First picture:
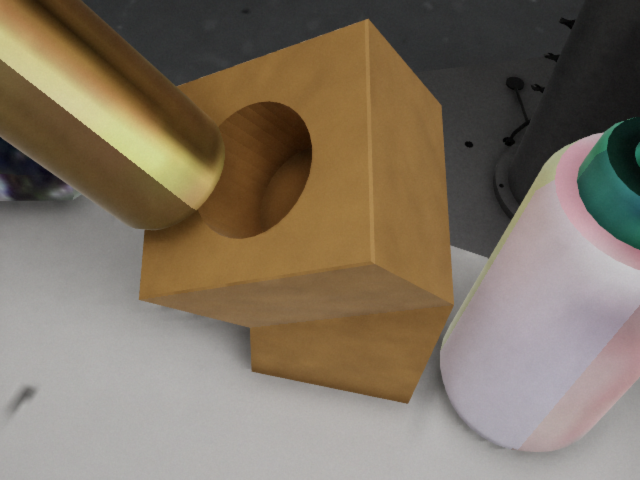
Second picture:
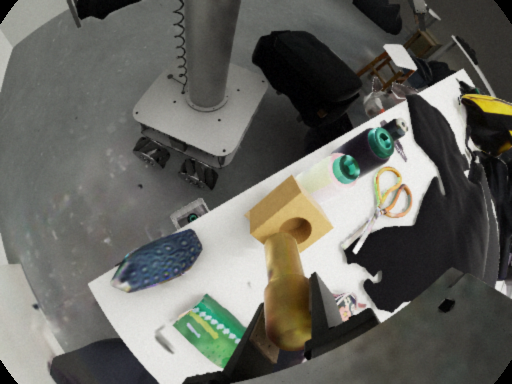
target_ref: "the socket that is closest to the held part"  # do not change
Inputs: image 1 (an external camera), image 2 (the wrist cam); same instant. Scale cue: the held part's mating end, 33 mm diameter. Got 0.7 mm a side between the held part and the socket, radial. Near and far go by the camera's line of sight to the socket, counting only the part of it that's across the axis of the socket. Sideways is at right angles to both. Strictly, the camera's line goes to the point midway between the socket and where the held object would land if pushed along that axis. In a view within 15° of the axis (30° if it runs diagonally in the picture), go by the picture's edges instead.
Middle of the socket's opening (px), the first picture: [250, 168]
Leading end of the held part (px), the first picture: [171, 173]
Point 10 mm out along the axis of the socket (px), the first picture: [223, 153]
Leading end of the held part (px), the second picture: [280, 245]
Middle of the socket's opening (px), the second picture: [295, 231]
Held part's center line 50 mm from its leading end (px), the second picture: [285, 275]
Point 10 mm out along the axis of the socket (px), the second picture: [297, 237]
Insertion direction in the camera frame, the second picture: [-0.04, -0.42, 0.91]
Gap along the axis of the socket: 5.5 mm
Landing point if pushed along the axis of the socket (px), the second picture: [279, 242]
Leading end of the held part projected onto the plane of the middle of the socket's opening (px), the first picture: [186, 180]
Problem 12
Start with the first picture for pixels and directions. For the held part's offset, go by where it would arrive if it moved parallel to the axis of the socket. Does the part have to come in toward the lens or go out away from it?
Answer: in
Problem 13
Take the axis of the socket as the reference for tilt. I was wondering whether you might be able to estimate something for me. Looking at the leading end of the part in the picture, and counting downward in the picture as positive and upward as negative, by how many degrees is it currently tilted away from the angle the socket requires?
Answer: +10°
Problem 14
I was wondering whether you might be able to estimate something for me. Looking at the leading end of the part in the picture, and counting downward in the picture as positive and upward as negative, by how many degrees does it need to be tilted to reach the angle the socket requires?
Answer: -10°
